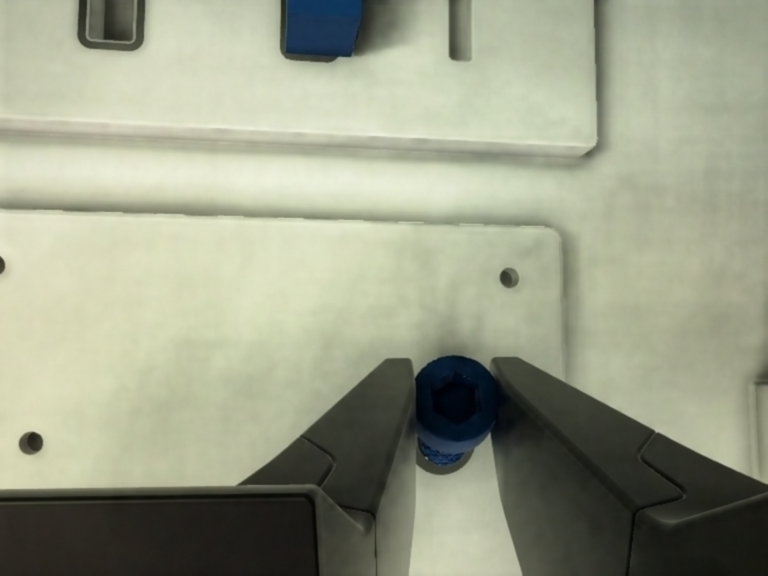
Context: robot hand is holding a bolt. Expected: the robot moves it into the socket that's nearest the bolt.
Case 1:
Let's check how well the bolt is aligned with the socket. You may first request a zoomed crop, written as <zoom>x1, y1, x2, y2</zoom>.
<zoom>360, 390, 520, 550</zoom>
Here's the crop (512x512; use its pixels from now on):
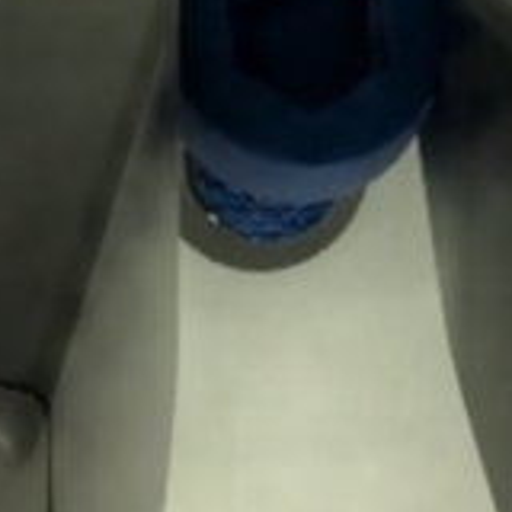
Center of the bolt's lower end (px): x=266, y=167
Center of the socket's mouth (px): x=260, y=156
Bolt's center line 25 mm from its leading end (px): x=300, y=43
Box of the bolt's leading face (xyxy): [191, 93, 340, 242]
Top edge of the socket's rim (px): x=260, y=76
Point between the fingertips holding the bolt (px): x=265, y=6
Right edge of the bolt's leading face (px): x=340, y=163
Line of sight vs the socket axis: 14°
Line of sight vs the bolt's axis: 13°
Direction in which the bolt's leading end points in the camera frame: [0.01, 0.41, 0.91]
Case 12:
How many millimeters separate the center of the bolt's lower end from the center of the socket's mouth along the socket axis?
Hard to tell from nearly end-on: probably 0 to 9 mm. A look from the side would settle it.
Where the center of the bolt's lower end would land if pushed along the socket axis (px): x=251, y=160
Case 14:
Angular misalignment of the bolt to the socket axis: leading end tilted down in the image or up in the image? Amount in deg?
Down, 18°
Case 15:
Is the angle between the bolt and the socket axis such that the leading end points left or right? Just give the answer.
Right
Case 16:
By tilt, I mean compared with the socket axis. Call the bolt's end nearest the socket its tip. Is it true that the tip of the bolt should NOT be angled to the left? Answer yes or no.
no
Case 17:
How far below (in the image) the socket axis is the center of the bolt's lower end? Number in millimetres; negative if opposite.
0
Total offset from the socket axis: 1 mm
